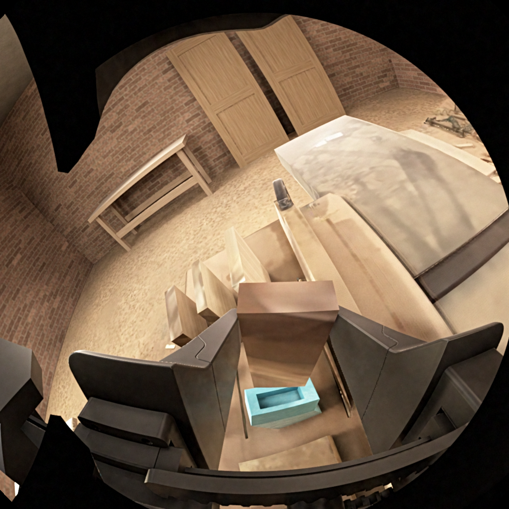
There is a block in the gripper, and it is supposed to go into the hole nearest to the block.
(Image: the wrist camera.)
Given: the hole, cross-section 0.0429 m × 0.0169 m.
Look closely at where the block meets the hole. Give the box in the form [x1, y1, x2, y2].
[170, 230, 410, 470]
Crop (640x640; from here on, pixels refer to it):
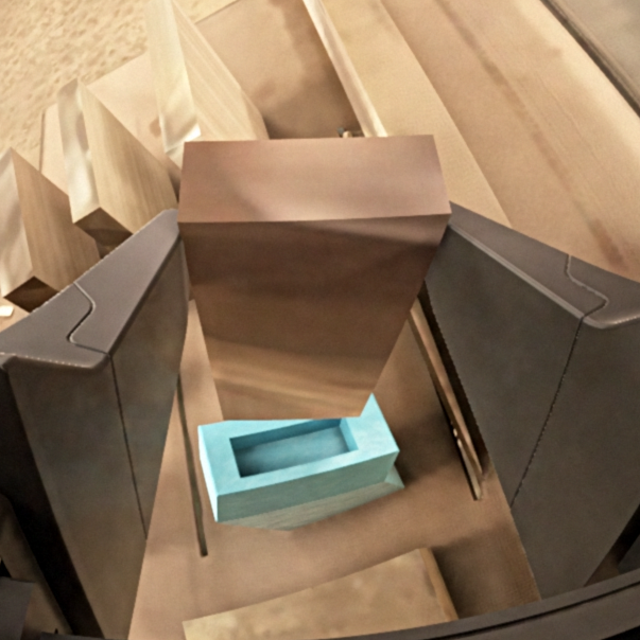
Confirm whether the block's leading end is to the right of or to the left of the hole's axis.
left
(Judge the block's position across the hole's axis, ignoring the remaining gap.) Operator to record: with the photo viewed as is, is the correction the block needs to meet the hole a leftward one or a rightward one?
Rightward
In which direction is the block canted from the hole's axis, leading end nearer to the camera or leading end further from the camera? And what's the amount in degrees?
15 deg further
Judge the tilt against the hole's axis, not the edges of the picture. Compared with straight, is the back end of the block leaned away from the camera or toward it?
Toward the camera
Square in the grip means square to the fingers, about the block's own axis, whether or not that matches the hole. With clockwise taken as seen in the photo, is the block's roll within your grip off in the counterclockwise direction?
No
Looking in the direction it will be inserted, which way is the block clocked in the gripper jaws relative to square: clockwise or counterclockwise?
Clockwise
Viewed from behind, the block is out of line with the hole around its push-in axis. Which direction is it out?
Clockwise
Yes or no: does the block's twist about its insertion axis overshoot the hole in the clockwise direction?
Yes
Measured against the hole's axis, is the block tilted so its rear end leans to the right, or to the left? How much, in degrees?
0 deg
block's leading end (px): [291, 396]
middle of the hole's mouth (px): [294, 445]
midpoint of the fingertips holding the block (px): [296, 233]
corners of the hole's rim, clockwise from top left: [228, 438], [343, 412], [359, 449], [240, 478]
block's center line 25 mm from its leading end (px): [294, 371]
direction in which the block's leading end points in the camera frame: [0.06, 0.72, 0.69]
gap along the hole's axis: 33.3 mm
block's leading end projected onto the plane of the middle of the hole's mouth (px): [284, 443]
